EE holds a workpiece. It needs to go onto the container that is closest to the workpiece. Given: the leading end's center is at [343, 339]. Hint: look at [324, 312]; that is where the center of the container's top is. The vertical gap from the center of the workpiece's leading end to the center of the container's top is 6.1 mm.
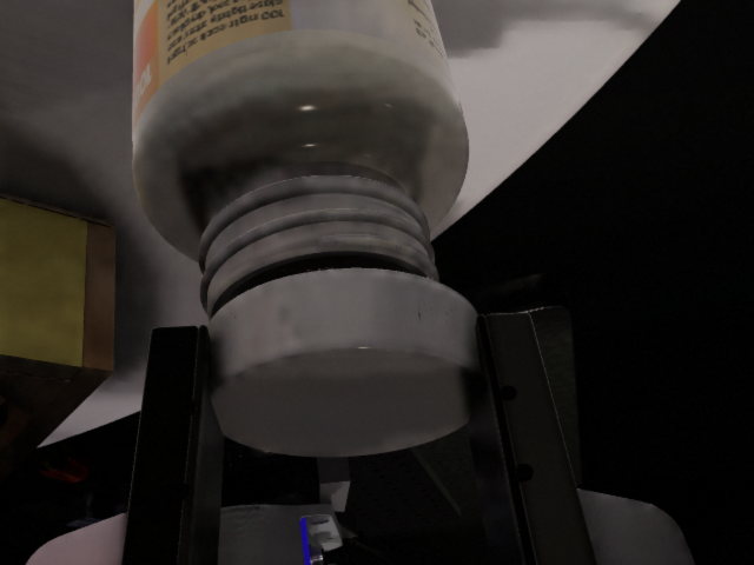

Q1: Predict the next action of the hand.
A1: Swing the workpiece's rear end 5 deg right, pivoting on its leading end. Move the workpiece 2 mm left and 2 mm to the far side. Then slide it straight on.

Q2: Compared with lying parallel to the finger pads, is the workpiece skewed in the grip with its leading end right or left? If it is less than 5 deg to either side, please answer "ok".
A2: ok

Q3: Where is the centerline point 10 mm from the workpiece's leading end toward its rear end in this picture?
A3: [347, 402]

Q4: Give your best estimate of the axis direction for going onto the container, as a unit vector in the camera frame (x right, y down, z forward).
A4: [-0.15, -0.85, 0.51]

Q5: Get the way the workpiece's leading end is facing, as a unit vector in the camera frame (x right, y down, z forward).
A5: [-0.07, -0.86, 0.51]

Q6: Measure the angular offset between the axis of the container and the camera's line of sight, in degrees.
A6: 61

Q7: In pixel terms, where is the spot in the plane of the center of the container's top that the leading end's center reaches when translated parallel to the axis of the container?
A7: [338, 303]

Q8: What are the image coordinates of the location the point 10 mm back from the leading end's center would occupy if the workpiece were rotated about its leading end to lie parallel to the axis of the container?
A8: [353, 402]

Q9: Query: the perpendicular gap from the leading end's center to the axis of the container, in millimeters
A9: 3
